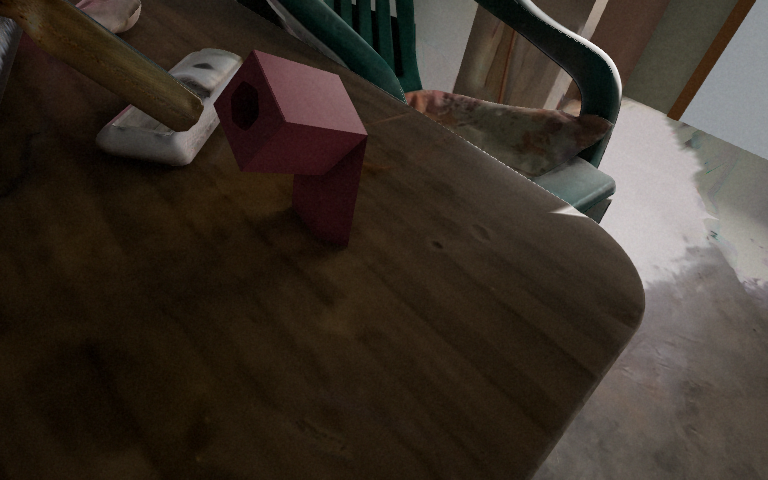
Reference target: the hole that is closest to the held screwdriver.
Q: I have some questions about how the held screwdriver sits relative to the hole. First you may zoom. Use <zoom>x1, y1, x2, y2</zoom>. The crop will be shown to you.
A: <zoom>0, 0, 310, 310</zoom>
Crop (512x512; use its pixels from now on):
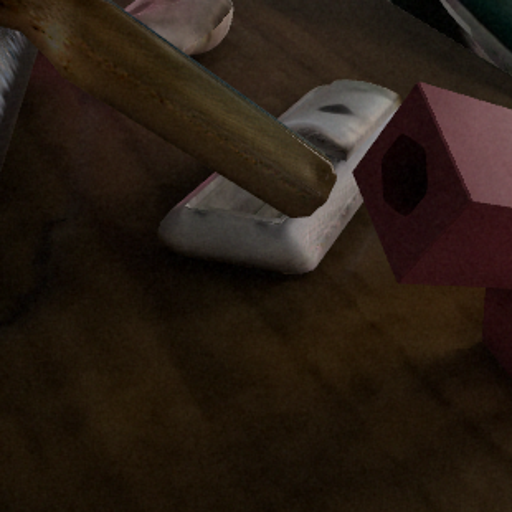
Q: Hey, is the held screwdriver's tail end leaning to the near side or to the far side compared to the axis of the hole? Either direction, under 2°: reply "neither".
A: Far side
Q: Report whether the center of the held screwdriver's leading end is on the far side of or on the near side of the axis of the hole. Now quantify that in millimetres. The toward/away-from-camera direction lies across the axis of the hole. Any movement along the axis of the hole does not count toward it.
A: Near side, 1.6 mm
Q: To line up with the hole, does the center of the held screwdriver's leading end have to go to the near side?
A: No
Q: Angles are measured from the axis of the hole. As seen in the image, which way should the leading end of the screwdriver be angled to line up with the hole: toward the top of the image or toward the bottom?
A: top
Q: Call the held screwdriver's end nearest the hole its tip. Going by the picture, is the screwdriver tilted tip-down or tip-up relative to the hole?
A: tip-down
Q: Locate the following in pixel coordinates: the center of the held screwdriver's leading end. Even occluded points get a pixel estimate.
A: (321, 194)
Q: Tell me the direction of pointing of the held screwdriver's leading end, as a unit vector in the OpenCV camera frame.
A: [0.57, 0.39, 0.72]
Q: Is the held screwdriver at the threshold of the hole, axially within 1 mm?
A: No
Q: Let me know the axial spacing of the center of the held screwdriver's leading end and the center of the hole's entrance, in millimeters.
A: 17.7 mm
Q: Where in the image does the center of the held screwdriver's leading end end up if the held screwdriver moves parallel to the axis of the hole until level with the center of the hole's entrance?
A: (405, 206)
